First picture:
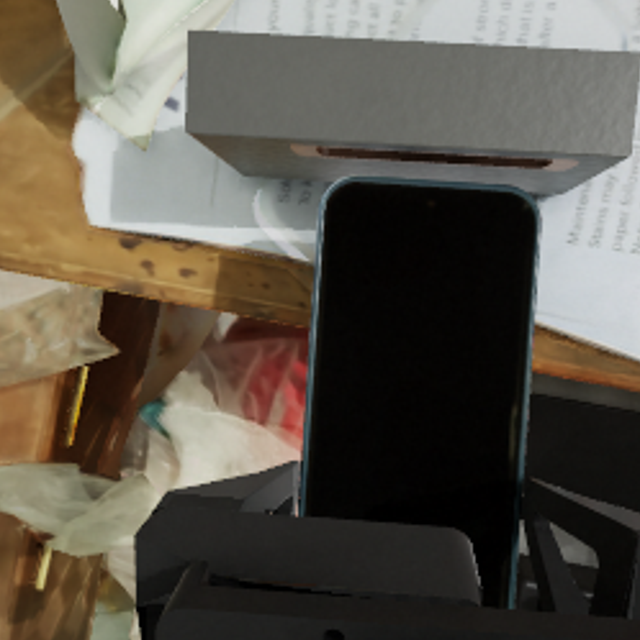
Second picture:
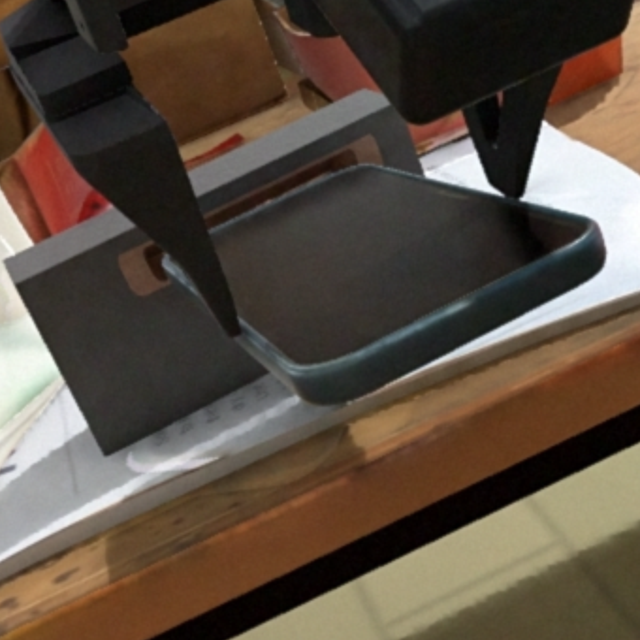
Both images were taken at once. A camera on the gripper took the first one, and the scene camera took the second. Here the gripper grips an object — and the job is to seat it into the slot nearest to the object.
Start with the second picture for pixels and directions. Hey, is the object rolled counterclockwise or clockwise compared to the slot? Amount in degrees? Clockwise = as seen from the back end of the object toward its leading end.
1° clockwise

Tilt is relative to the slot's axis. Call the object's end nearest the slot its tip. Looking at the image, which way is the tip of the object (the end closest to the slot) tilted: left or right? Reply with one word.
right

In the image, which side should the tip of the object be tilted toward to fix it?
Left

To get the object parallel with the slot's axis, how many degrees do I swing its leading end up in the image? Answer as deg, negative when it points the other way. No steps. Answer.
5

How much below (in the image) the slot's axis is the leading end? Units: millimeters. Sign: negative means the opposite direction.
-0.2
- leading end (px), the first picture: x=431, y=182
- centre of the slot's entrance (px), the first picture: x=432, y=158
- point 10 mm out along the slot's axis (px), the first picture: x=430, y=185
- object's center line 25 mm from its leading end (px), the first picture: x=426, y=249
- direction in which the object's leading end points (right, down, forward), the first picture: [0.07, -1.00, -0.01]
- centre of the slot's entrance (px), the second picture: x=256, y=215
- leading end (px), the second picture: x=263, y=219
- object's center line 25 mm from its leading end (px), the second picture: x=284, y=229
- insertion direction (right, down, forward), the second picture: [-0.36, -0.29, 0.89]
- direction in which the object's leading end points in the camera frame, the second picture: [-0.33, -0.20, 0.92]
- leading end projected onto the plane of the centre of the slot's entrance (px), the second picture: x=256, y=214
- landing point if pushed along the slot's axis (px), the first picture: x=432, y=158
